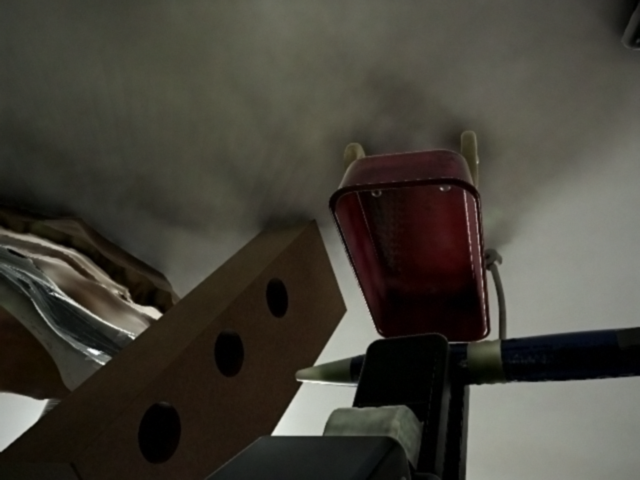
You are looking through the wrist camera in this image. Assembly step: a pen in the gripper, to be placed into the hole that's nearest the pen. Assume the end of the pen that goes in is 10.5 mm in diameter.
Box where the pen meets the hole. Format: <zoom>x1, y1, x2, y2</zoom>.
<zoom>120, 170, 430, 480</zoom>
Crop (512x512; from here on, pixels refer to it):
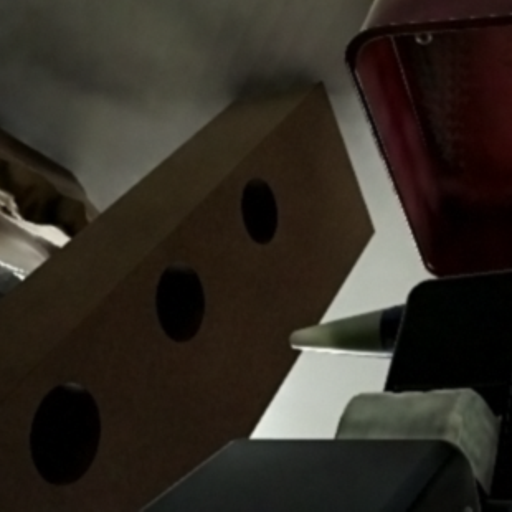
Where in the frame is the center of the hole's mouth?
(181, 301)
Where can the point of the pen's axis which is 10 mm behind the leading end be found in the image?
(342, 336)
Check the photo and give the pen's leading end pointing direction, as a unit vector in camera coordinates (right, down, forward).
[-0.88, 0.17, 0.44]
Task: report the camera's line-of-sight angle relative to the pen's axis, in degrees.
59.8
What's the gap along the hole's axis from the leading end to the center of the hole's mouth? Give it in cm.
3.0 cm
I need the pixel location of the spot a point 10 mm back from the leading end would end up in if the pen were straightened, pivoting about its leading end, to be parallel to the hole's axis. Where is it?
(342, 336)
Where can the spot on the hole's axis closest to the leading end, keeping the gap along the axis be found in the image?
(311, 289)
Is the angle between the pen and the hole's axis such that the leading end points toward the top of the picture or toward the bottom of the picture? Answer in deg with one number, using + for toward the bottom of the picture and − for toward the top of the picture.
0.1
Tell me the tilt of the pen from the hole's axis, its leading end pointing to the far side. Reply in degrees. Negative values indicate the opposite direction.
-0.1
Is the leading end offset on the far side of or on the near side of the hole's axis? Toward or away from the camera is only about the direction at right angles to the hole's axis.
Near side
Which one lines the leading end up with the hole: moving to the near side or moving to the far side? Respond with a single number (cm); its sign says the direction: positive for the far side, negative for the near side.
0.8
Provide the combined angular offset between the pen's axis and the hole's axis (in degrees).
0.2
